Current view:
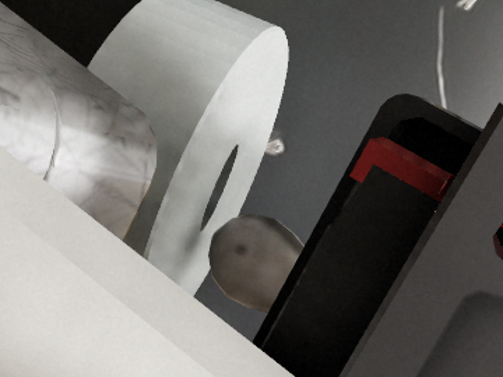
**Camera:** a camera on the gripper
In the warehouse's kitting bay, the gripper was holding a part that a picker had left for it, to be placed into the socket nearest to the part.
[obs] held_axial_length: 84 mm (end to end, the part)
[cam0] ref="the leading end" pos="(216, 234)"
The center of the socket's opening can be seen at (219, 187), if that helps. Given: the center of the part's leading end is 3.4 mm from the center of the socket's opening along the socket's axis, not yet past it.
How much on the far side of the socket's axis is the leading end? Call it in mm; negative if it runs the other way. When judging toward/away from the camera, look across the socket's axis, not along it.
-0.9
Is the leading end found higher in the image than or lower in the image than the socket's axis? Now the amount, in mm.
8.6 mm lower
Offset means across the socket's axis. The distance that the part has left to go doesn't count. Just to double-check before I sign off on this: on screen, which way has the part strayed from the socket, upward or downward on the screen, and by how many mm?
Downward, 8.6 mm
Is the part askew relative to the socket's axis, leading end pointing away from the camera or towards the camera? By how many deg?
12.3° away
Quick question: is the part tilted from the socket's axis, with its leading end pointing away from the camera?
Yes
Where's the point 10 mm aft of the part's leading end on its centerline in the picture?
(256, 262)
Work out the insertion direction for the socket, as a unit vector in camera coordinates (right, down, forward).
[-0.91, -0.39, 0.10]
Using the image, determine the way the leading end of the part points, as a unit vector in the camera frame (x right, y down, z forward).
[-0.80, -0.50, 0.32]
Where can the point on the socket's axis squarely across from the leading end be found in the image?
(234, 194)
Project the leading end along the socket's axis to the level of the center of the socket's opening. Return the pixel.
(200, 227)
